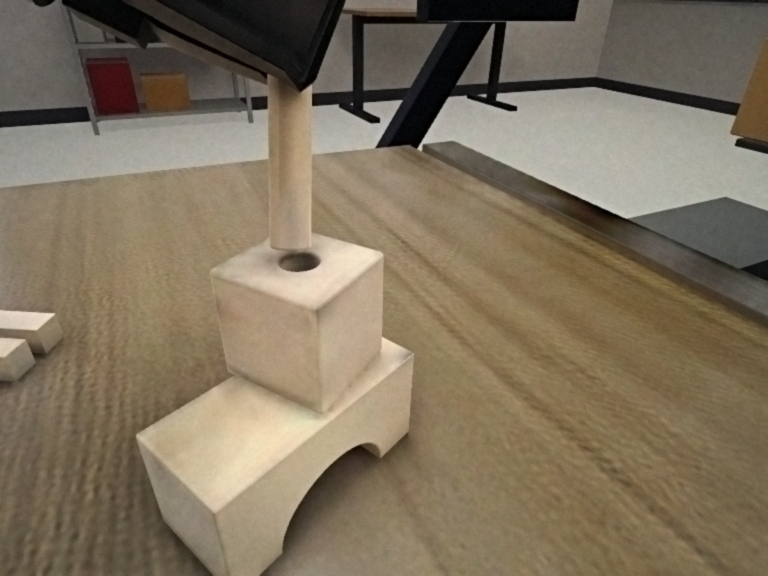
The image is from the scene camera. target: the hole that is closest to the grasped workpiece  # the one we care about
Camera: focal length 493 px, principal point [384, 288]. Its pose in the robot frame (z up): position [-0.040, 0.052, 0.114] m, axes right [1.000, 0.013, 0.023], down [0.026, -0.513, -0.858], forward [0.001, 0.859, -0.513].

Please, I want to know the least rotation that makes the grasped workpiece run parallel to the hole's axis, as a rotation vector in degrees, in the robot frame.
[18, -1, 0]
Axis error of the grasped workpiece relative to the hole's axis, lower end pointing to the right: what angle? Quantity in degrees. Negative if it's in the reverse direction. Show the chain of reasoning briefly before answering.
Lower end at [290, 248]
30 mm back along its center line: [289, 109]
If it were straight, that would be at [279, 111]
The difference has a component of 10.8 px to the right
At about 4.93 px/mm, that's 10.8 / 4.93 = 2.2 mm
Its upper end leans asin(2.2 / 30) = 4° that way, so its lower end points to the left
=> -4
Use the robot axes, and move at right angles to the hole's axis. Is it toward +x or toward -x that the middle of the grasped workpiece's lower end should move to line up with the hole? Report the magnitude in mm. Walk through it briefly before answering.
Move to the right ≈ 1.8 mm, along [0.98, 0.20, 0.00]
Move further from the camera ≈ -0.5 mm, along [-0.20, 0.98, 0.00]
x: 1.8 × 0.98 + -0.5 × -0.2 = 1.9 mm
=> +x, 1.9 mm
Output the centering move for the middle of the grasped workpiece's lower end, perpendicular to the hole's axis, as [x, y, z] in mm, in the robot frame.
[1.8, -0.1, 0.0]
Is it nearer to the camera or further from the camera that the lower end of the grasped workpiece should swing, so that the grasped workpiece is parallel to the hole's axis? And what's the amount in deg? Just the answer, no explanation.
Further, 18°
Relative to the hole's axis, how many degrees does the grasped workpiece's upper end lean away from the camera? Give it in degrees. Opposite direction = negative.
18
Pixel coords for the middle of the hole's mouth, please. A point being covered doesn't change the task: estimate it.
[299, 260]
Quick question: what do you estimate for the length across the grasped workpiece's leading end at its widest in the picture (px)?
41 px
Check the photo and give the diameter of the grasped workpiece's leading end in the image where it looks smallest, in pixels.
6 px
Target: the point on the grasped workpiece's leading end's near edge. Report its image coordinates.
[291, 251]
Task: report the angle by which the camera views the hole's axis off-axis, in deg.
62°
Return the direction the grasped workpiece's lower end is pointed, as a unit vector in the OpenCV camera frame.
[-0.04, 0.98, 0.22]
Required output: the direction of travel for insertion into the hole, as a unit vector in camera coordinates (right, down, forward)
[-0.02, 0.86, 0.51]
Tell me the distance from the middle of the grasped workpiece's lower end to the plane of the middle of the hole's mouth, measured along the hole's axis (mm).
3.2 mm
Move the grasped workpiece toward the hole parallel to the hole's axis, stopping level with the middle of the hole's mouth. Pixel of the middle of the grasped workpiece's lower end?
[291, 260]
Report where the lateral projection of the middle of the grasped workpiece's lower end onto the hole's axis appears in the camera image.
[298, 248]
